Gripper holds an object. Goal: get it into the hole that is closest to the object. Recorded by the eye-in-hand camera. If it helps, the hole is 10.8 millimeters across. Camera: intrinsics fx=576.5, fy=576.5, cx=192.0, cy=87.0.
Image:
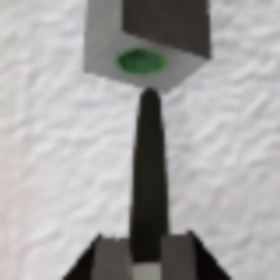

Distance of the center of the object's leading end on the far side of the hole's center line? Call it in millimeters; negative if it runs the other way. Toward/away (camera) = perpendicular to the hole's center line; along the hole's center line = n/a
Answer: 7
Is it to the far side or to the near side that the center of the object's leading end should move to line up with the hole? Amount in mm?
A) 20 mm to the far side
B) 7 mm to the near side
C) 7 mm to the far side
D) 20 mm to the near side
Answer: B
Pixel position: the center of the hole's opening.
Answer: (141, 62)
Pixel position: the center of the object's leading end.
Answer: (149, 91)
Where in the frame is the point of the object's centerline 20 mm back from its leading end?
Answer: (149, 167)
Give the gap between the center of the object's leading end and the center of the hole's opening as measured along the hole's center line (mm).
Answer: 4
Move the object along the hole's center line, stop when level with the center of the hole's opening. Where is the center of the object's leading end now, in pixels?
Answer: (149, 75)
